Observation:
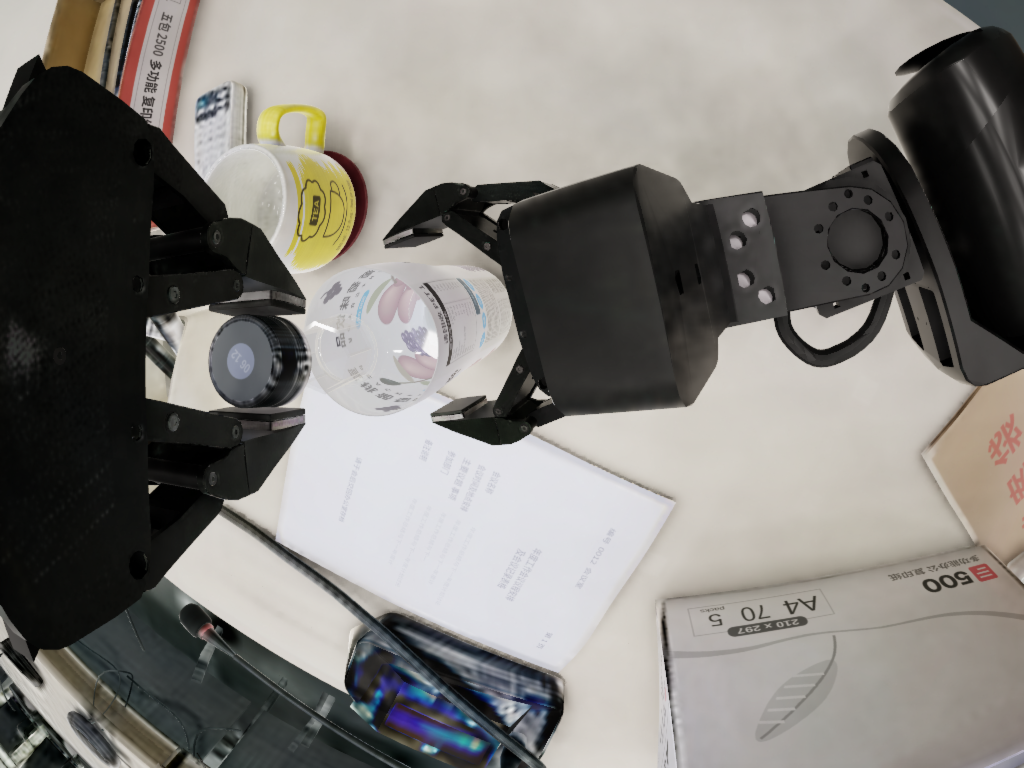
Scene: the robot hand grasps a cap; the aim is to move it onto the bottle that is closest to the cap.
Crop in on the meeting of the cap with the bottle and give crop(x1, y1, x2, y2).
crop(200, 250, 380, 430)
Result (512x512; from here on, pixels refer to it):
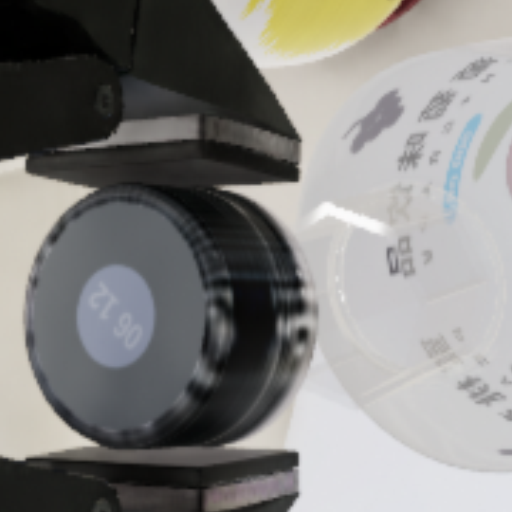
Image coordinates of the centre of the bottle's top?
(339, 308)
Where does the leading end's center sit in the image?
(211, 317)
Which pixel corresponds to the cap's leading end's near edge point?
(317, 285)
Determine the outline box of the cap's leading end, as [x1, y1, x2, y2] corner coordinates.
[113, 190, 320, 446]
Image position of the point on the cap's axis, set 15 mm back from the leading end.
(142, 316)
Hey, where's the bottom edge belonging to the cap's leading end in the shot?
(239, 443)
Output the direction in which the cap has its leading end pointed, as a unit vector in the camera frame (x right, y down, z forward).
[0.11, -0.03, 0.99]
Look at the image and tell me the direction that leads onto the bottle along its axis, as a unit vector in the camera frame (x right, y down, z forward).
[0.20, -0.23, 0.95]
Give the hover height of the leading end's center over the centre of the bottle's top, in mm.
8.8
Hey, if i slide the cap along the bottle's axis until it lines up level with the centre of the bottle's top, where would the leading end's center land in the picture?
(252, 304)
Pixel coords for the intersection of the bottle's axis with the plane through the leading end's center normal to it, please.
(300, 321)
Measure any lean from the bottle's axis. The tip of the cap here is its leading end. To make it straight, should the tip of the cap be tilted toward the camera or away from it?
The tip should be tilted 8.1° toward the camera.
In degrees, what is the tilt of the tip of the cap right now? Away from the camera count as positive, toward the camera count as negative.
+8.1°
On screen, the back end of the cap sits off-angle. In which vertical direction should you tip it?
Down
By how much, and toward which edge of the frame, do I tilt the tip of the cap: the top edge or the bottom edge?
9.8° toward the top edge
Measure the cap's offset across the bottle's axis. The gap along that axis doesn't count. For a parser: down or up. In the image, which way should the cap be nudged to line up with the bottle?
down
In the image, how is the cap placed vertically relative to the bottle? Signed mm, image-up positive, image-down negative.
+3.9 mm
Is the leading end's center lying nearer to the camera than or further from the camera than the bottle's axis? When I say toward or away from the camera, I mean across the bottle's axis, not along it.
further
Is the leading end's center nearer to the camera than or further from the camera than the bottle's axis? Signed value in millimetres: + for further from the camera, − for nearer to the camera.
13.4
